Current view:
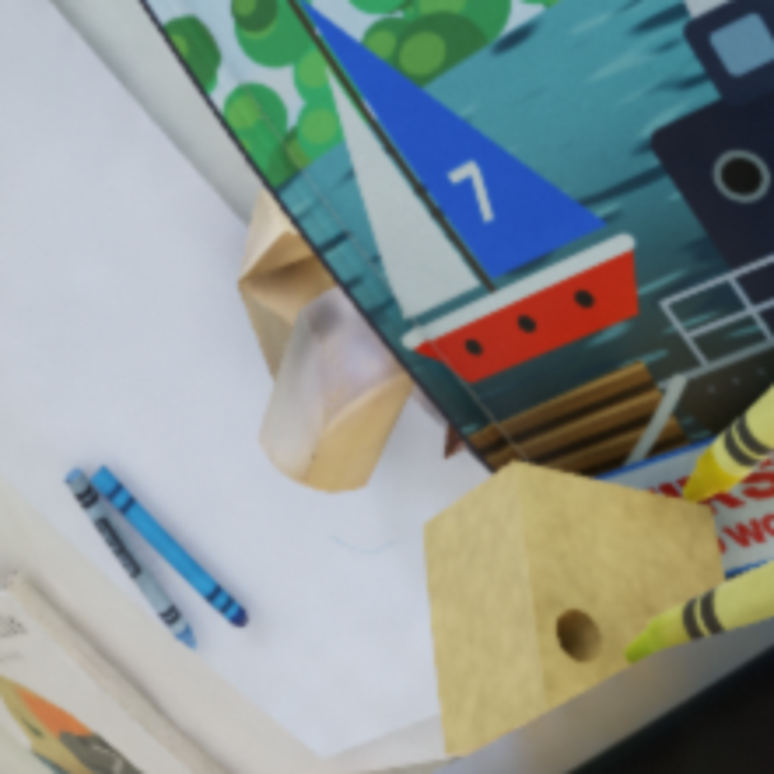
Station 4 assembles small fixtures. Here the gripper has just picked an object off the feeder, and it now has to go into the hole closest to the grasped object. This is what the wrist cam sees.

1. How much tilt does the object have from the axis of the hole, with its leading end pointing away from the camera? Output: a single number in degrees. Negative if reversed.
+1
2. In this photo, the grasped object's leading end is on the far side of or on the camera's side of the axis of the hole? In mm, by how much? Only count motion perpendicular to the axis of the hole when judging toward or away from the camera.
5.0 mm to the far side
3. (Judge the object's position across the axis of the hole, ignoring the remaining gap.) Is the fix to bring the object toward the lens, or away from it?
Toward the lens, 5.0 mm.
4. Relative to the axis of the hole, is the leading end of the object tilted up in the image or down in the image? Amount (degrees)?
1° up
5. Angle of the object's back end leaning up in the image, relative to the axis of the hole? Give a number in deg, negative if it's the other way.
-1
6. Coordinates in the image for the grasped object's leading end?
(629, 656)
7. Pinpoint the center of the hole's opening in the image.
(579, 635)
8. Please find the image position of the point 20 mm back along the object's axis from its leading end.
(715, 618)
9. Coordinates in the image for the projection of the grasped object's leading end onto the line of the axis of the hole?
(590, 630)
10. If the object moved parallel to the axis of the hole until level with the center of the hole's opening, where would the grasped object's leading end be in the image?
(618, 662)
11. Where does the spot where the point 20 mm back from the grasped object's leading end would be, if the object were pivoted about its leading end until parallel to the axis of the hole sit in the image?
(716, 616)
